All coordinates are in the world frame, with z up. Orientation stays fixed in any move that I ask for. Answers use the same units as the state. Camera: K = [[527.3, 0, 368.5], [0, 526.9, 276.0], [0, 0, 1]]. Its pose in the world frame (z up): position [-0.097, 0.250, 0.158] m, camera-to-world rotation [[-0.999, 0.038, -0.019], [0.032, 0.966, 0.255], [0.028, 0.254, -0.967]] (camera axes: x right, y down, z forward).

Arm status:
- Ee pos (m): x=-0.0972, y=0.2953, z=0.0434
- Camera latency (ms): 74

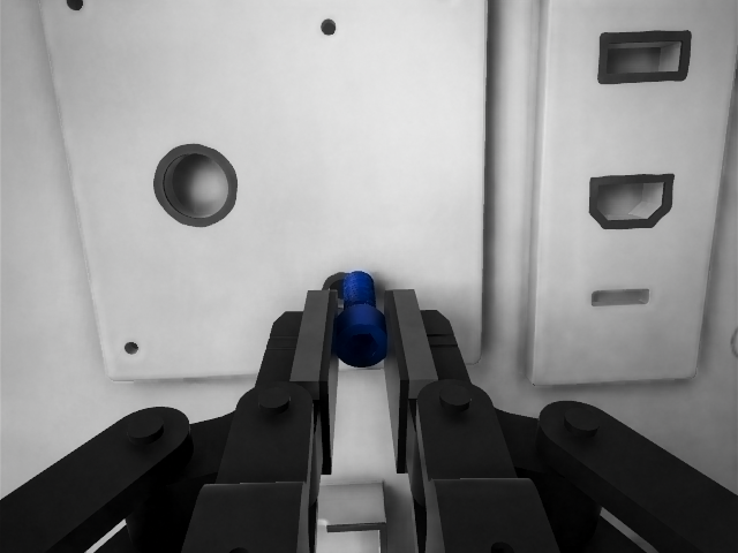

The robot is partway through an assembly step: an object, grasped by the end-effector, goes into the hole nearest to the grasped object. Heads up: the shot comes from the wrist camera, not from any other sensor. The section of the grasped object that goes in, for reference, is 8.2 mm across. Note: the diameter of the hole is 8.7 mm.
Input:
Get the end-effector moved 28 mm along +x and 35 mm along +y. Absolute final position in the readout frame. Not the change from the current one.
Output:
x=-0.0692, y=0.3303, z=0.0434
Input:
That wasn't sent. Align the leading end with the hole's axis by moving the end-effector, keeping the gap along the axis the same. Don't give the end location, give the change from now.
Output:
x=0.0044, y=0.0043, z=0.0000
